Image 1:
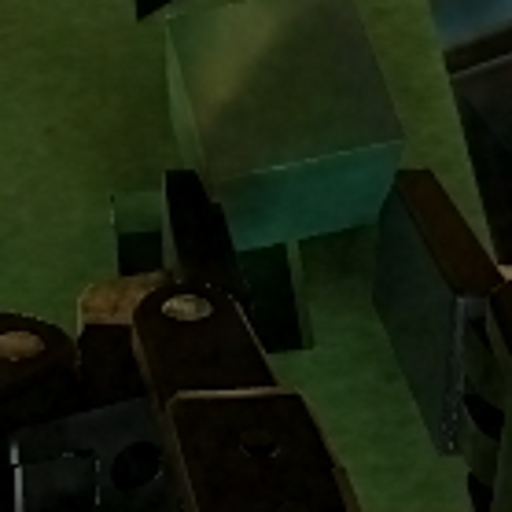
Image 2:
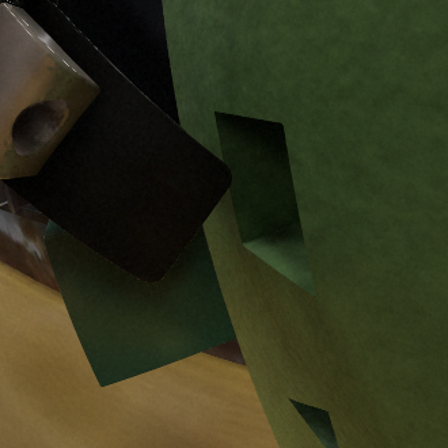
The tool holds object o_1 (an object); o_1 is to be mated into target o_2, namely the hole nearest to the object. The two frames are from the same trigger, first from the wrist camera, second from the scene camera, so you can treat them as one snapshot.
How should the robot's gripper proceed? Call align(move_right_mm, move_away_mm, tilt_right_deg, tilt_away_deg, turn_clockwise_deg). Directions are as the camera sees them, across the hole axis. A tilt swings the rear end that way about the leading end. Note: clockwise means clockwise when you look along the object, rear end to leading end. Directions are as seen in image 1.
align(-8.3, -12.7, -1, 1, 8)
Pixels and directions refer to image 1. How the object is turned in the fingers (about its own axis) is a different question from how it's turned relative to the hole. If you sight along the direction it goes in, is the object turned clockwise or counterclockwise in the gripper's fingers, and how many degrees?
Counterclockwise, 11 degrees
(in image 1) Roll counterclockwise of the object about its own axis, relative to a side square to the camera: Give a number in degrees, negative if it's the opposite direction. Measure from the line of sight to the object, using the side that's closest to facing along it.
23
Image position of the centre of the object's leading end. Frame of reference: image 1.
(270, 163)
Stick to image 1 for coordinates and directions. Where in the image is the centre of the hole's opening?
(208, 268)
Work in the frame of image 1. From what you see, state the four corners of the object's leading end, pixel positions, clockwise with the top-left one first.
(167, 108), (328, 74), (380, 221), (208, 259)
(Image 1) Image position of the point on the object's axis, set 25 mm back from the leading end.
(282, 76)
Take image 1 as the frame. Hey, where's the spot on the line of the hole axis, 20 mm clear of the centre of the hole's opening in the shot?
(209, 210)
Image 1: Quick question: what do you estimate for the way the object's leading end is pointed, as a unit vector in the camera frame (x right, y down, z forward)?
[0.05, 0.51, 0.86]
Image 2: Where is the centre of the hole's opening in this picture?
(257, 196)
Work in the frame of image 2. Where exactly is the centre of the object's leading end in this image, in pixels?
(195, 255)
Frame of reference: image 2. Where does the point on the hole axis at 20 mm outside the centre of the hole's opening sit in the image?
(145, 233)
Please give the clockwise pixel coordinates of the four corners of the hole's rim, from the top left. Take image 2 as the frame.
(214, 111), (282, 123), (316, 298), (242, 245)
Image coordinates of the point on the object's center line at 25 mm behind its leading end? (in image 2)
(69, 293)
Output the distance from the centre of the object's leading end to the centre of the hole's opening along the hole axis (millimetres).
11.0 mm
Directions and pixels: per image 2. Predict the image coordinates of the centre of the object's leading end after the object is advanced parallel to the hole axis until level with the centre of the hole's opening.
(246, 237)
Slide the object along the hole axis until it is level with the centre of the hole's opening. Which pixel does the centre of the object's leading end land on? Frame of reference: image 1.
(267, 196)
